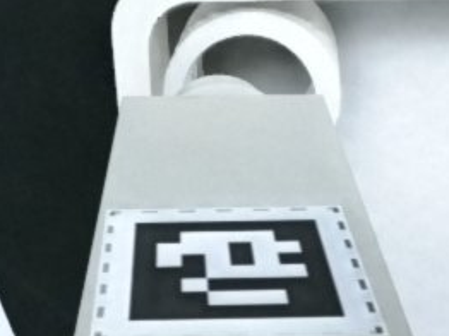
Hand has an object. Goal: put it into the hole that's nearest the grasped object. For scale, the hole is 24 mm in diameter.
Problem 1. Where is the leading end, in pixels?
[218, 126]
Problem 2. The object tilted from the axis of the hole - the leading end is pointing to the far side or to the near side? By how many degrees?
far side, 1.6°
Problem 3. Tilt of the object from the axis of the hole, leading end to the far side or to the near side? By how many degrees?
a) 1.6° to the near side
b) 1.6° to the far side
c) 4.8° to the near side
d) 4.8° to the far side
b
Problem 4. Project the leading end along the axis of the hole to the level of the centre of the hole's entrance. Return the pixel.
[220, 114]
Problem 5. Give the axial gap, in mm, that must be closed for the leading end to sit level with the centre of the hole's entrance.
6.1 mm
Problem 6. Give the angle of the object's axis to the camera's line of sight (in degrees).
21.1°
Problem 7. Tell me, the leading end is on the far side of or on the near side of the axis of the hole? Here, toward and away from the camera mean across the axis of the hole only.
far side
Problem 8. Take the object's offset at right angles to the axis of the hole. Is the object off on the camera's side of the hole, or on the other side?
the other side
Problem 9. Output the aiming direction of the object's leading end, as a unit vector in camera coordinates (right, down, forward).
[0.01, -0.46, 0.89]
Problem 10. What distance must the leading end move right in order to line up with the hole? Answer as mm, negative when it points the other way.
+4.4
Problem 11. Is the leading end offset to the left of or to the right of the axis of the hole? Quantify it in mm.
left, 4.4 mm
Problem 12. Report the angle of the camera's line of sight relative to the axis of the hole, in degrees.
20.1°
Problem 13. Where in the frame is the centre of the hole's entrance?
[248, 100]
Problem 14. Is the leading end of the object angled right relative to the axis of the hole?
no
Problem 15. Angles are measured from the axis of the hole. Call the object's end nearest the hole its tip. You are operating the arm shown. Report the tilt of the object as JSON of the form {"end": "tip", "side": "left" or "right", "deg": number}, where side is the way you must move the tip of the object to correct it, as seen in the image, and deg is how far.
{"end": "tip", "side": "right", "deg": 6.2}
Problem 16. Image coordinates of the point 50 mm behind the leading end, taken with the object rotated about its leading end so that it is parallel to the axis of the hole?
[185, 264]
